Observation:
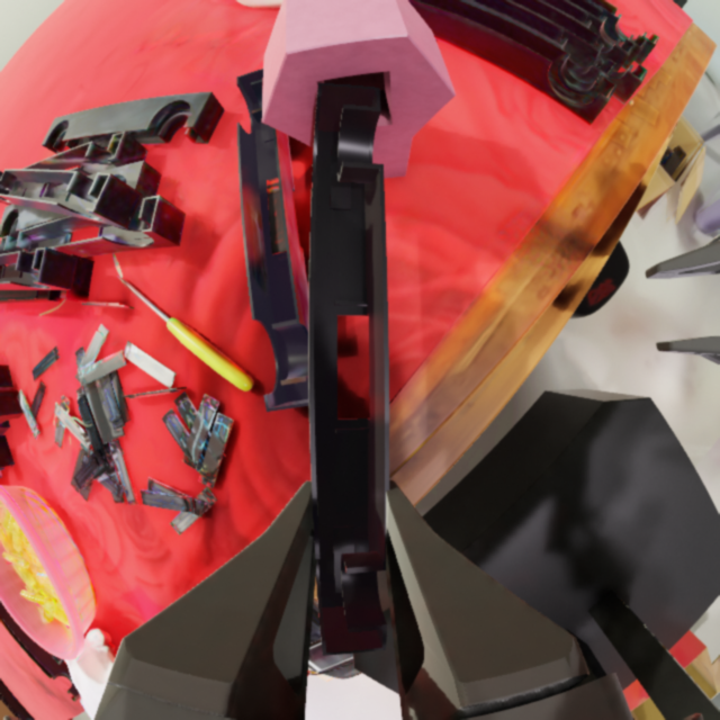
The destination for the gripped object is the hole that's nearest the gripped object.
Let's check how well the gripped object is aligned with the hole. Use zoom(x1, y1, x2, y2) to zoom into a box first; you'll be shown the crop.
zoom(120, 30, 540, 450)
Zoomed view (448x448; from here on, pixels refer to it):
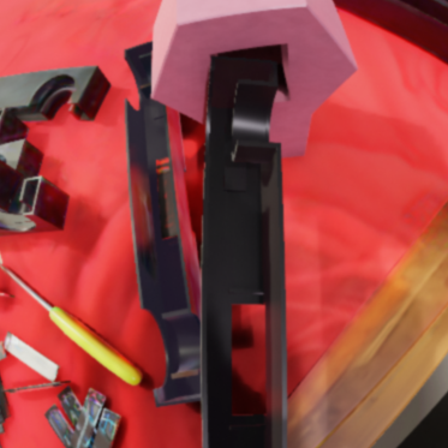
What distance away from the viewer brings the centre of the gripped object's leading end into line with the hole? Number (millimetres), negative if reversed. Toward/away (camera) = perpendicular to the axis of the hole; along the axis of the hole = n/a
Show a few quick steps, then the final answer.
Leading end at (239, 84), hole at (253, 78)
Gap along the axis ≈ 2.7 mm
Pushed straight in, it lands at (238, 79)
Its miss has a component of 1.0 px toward the viewer
Scale that way ≈ 1.73 px/mm
Offset = 1.0 / 1.73 = 0.6 mm
Answer: 0.6
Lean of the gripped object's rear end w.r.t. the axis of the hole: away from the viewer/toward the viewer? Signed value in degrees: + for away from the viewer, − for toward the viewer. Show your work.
Leading end at (239, 84)
50 mm back along its center line: (238, 206)
If it were straight, that would be at (254, 206)
The difference has a component of 1.2 px toward the viewer
At about 1.27 px/mm, that's 1.2 / 1.27 = 0.9 mm
Its rear end leans asin(0.9 / 50) = 1° that way, so its leading end points away from the viewer
Answer: -1
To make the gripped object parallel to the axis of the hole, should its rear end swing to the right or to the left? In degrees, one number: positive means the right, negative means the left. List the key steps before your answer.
Leading end at (239, 84)
50 mm back along its center line: (238, 206)
If it were straight, that would be at (254, 206)
The difference has a component of 16.2 px to the left
At about 3.29 px/mm, that's 16.2 / 3.29 = 4.9 mm
Its rear end leans asin(4.9 / 50) = 6° that way, so its leading end points to the right
Answer: 6
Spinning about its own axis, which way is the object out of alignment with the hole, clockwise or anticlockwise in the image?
It's out clockwise.
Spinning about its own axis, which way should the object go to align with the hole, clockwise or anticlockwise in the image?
It should go anticlockwise.
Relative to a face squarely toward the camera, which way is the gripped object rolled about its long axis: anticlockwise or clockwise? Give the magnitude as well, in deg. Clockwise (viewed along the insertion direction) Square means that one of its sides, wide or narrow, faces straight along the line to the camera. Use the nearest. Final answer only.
clockwise, 6°
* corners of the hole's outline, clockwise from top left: (209, 54), (287, 43), (290, 100), (226, 109)
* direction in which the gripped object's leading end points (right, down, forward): [-0.01, -1.00, 0.03]
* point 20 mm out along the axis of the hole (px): (260, 120)
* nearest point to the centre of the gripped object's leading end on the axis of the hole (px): (254, 83)
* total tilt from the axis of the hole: 6°
